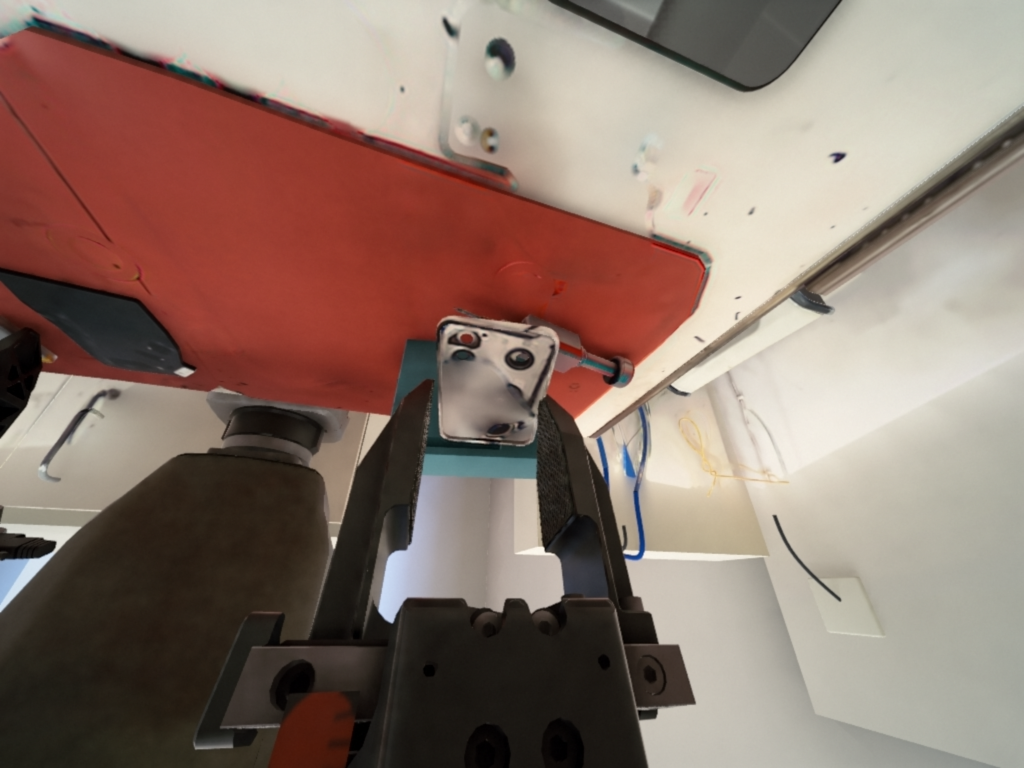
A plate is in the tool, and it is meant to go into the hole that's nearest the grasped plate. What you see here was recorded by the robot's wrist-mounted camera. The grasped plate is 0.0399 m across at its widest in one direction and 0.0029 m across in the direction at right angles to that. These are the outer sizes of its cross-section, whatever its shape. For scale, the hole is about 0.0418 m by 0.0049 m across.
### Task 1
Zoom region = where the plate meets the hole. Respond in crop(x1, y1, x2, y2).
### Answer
crop(410, 290, 640, 520)
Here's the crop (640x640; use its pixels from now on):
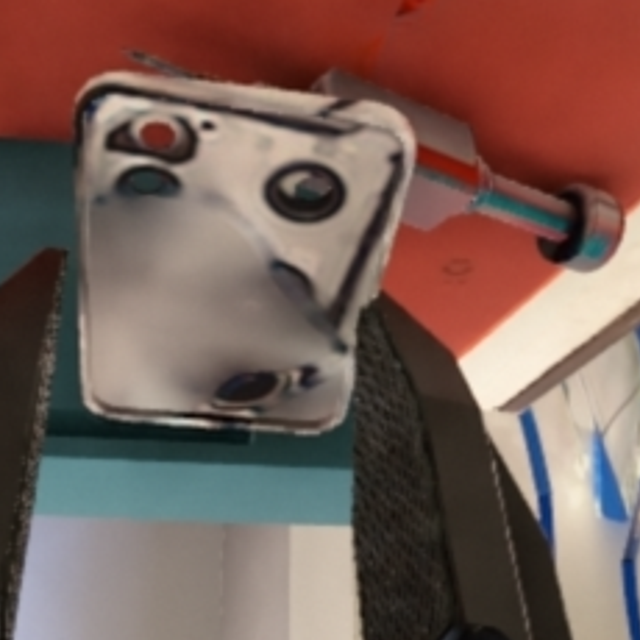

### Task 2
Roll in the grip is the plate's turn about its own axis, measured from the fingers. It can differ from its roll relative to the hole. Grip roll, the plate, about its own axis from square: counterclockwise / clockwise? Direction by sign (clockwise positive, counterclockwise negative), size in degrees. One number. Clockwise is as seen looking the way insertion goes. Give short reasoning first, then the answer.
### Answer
Across its leading end, its midline runs from [97, 411] to [326, 428]
Square in the fingers, that would run from [96, 416] to [326, 424]
So it's rolled about 3° clockwise
Answer: 3

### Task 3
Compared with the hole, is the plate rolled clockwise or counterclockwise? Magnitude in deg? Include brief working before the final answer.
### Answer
Across its leading end, its midline runs from [97, 411] to [326, 428]
Matched to the hole, that would run from [97, 413] to [326, 426]
So it's rolled about 1° clockwise
Answer: 1° clockwise

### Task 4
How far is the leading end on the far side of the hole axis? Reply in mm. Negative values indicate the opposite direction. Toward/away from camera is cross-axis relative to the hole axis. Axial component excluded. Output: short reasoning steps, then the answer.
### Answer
Leading end at [213, 420], hole at [132, 426]
Gap along the axis ≈ 14.3 mm
Pushed straight in, it lands at [209, 451]
Its miss has a component of 26.9 px to the near side
Scale that way ≈ 5.63 px/mm
Offset = 26.9 / 5.63 = 4.8 mm
Answer: -4.8

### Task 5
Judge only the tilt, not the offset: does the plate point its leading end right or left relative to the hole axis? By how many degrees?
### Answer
2° left

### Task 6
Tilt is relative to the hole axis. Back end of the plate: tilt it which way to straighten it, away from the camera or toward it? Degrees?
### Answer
Toward the camera, 13°

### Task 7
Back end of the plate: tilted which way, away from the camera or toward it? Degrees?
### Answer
Away from the camera, 13°

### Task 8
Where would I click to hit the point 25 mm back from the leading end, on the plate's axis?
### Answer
[226, 316]

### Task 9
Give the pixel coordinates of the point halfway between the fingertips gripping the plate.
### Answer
[227, 277]

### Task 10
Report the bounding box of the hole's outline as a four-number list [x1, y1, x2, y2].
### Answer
[4, 407, 255, 445]

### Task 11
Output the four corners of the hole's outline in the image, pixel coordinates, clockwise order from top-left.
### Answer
[9, 407], [255, 418], [254, 445], [4, 434]

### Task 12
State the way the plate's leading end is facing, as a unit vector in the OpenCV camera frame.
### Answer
[-0.13, 0.69, 0.71]

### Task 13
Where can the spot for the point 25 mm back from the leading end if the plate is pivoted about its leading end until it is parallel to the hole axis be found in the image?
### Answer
[220, 351]
